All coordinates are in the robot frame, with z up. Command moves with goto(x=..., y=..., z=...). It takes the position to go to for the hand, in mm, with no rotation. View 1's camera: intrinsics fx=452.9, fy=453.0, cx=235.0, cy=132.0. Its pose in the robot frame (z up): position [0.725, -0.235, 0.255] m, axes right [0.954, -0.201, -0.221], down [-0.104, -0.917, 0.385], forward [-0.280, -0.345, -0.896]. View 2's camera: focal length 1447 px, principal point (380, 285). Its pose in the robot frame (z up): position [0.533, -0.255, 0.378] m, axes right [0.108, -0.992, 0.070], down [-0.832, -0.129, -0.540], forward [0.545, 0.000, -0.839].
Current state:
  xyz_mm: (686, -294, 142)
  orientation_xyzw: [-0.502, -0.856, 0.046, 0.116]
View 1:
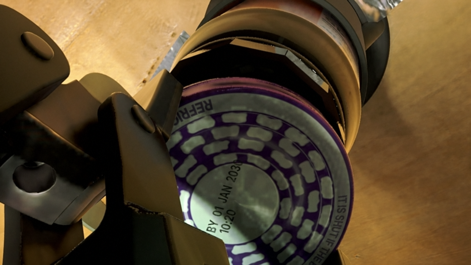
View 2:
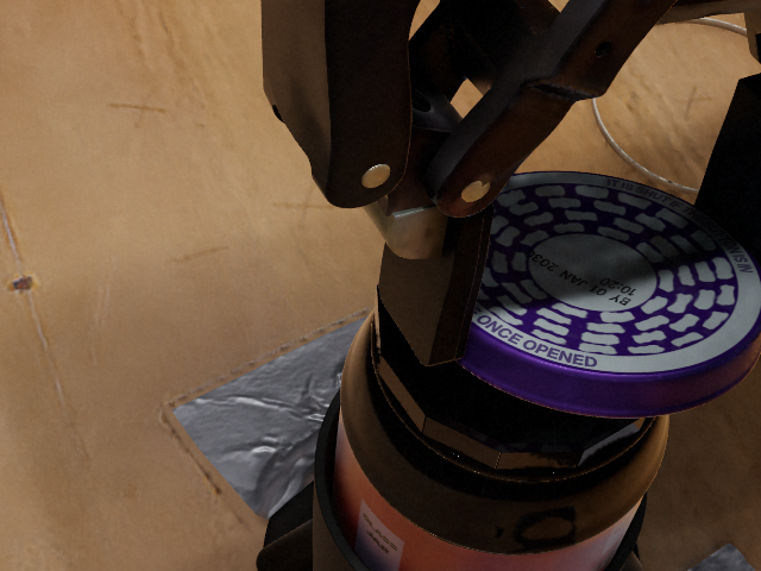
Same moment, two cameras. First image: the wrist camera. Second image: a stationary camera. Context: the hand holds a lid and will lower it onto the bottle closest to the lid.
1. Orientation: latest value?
[-0.502, -0.856, 0.046, 0.116]
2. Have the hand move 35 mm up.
goto(x=686, y=-294, z=177)
